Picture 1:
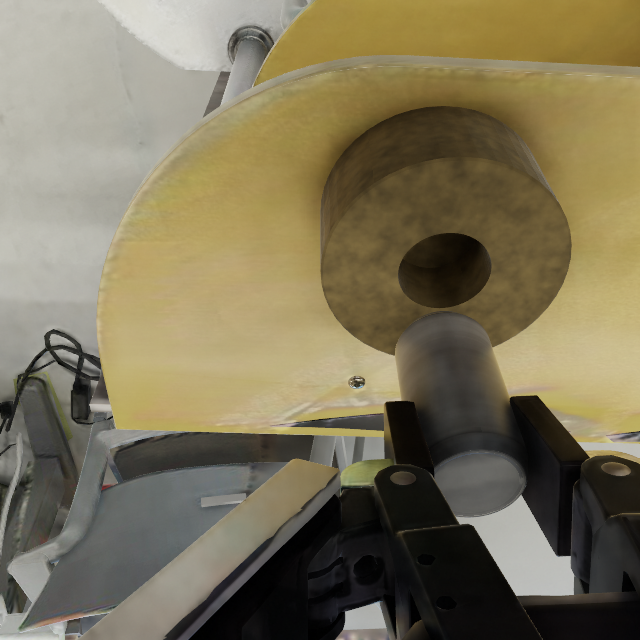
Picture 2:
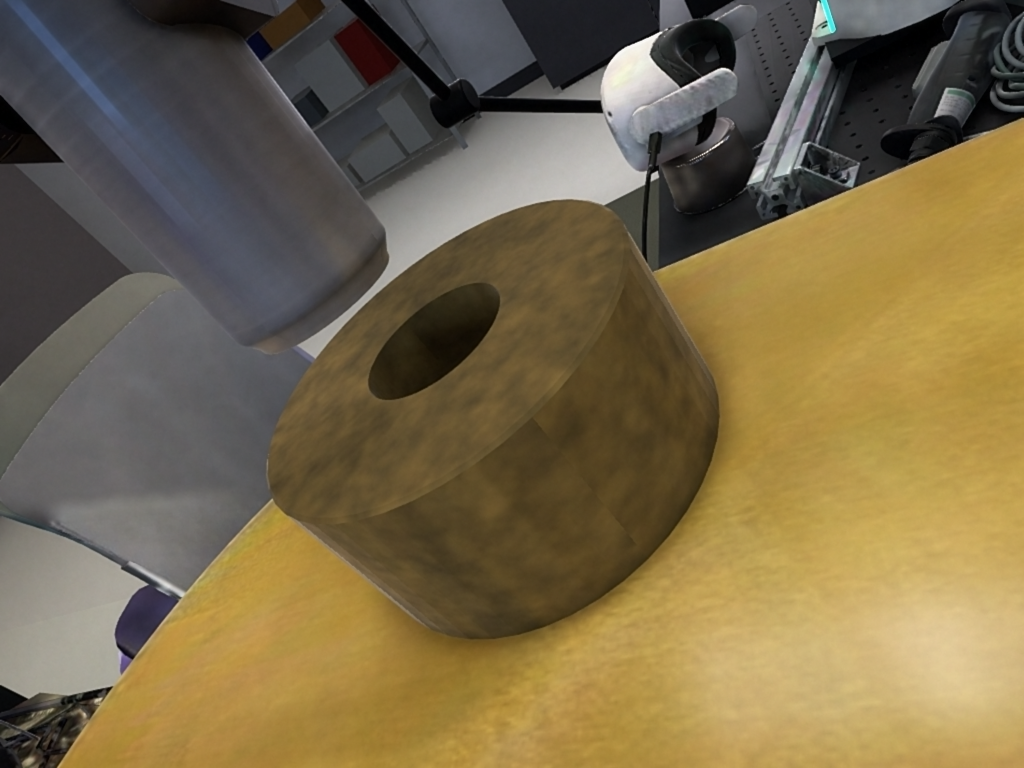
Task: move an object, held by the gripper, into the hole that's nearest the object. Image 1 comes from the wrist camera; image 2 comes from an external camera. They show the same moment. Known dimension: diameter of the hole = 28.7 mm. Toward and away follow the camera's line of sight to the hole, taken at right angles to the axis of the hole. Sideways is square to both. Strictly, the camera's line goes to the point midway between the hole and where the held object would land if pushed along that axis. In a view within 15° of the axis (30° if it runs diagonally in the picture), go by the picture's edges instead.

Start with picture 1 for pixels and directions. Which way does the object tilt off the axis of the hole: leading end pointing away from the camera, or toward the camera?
away
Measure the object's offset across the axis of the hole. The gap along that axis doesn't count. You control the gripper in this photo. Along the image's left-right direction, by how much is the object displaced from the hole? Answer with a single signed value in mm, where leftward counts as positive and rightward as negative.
+6 mm
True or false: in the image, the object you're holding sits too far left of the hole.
True
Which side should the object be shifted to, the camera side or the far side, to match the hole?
The camera side, 10 mm.
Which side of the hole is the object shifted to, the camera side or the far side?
The far side, 10 mm.
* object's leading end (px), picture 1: [440, 343]
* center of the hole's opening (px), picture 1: [444, 272]
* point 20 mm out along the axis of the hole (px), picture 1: [454, 313]
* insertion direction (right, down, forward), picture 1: [0.00, -0.65, 0.76]
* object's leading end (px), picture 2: [326, 301]
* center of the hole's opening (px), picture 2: [432, 338]
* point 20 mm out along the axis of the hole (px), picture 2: [358, 252]
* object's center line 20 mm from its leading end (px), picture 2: [233, 192]
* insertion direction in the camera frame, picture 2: [0.54, 0.66, 0.52]
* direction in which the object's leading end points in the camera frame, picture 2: [0.53, 0.72, 0.45]
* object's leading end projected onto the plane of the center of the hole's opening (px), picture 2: [406, 387]
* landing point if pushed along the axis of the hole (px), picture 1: [431, 301]
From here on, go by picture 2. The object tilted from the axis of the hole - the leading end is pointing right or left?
left
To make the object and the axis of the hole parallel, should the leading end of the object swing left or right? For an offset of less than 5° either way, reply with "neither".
neither
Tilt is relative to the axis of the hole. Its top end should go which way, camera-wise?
Toward the camera.
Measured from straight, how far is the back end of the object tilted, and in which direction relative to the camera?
4°, away from the camera
